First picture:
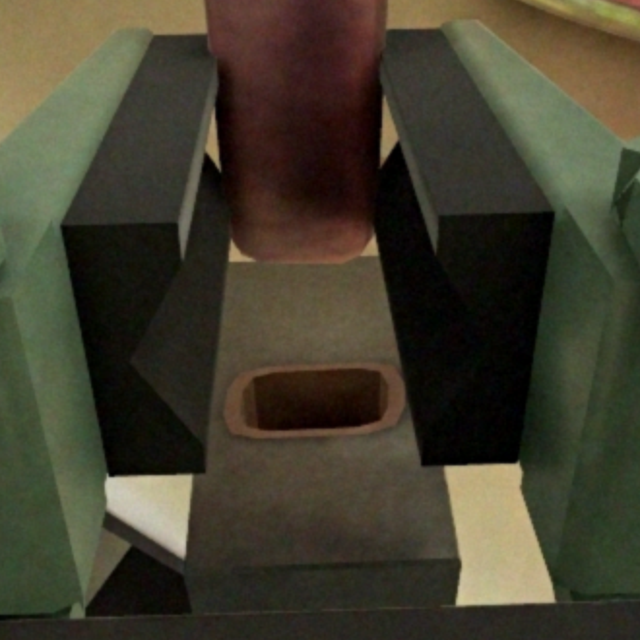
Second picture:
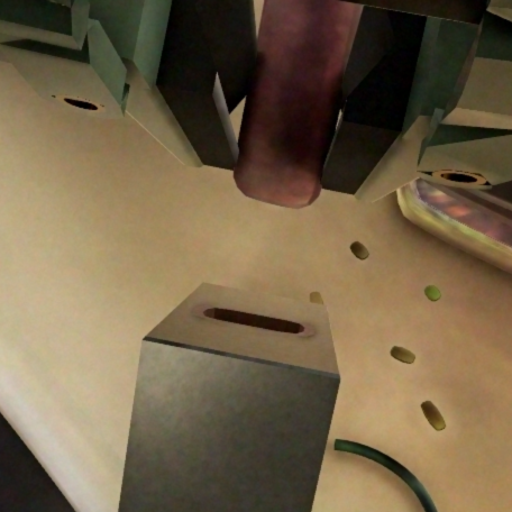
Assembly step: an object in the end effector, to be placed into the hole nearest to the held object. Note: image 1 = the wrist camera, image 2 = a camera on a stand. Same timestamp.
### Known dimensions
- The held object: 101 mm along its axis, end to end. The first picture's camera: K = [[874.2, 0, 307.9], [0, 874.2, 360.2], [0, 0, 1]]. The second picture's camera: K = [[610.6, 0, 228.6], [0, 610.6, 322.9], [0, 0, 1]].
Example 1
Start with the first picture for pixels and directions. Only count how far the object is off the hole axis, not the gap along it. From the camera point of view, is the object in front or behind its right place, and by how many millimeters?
Behind, 3 mm
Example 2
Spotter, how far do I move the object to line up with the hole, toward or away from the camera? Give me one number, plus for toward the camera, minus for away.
+3 mm
